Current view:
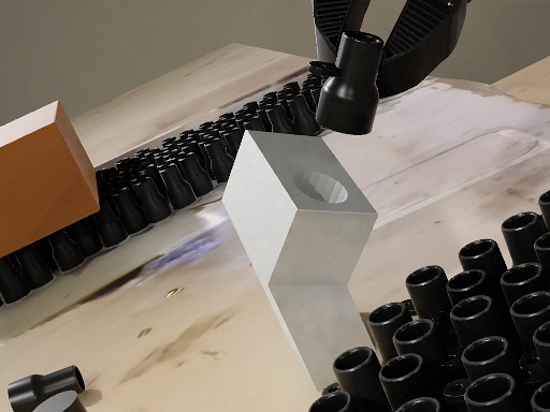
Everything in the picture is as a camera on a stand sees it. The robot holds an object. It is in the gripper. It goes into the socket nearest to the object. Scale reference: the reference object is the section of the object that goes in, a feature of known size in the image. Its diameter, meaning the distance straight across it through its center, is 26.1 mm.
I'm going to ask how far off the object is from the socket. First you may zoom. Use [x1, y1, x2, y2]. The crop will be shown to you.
[220, 0, 450, 230]
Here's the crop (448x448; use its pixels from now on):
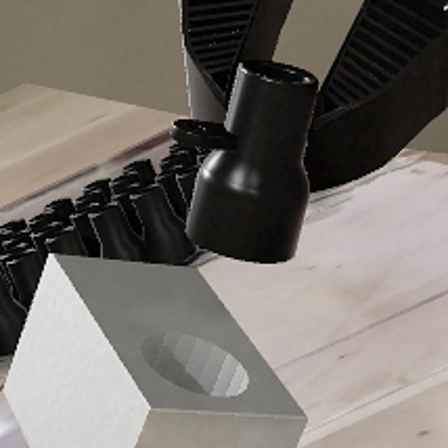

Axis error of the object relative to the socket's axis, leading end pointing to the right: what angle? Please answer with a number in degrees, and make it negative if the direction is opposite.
+8

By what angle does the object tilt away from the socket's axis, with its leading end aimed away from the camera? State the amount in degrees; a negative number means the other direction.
-5

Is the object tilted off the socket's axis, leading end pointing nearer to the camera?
yes

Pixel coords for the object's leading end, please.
(240, 242)

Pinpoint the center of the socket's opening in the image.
(195, 364)

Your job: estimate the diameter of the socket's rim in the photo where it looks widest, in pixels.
113 px

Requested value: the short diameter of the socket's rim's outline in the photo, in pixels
52 px

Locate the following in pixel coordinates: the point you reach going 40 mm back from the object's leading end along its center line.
(278, 76)

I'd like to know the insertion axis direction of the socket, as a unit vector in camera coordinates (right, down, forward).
[-0.30, 0.81, 0.50]

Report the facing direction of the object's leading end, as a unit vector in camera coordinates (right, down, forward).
[-0.18, 0.89, 0.41]

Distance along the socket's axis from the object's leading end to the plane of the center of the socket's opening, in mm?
34.2 mm

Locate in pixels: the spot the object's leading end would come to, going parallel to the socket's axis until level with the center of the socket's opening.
(192, 362)

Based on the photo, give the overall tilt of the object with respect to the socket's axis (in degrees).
10°
